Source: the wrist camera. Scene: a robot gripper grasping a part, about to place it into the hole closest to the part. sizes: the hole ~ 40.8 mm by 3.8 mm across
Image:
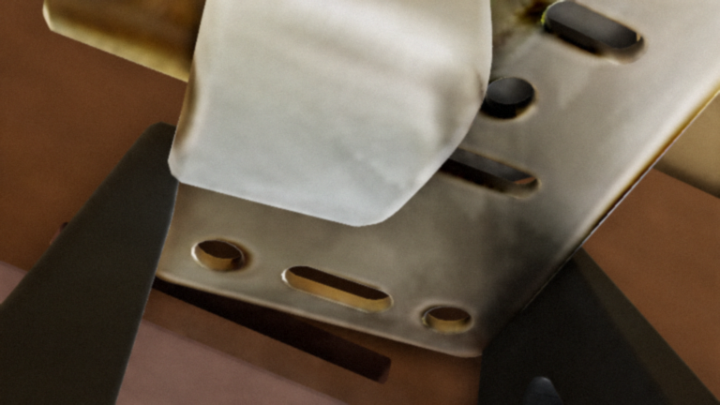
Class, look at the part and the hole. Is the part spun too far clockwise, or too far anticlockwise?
anticlockwise
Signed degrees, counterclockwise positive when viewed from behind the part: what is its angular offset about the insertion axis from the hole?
+9
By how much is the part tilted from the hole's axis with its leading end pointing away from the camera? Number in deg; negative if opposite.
+2
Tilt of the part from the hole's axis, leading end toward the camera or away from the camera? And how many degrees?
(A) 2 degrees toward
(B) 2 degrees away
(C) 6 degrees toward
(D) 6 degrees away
B
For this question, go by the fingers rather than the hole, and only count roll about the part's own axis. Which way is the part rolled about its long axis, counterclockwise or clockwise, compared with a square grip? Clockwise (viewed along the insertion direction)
clockwise
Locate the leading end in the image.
(312, 316)
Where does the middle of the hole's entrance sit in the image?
(225, 303)
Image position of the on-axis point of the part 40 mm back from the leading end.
(465, 58)
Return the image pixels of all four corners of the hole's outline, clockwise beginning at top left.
(63, 220), (392, 358), (385, 385), (47, 244)
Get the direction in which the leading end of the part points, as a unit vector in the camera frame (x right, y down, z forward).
[-0.34, 0.59, 0.73]
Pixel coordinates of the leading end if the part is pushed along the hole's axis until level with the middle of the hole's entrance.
(301, 334)
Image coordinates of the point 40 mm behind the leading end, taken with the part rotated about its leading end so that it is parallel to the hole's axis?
(468, 46)
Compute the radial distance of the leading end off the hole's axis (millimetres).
9 mm
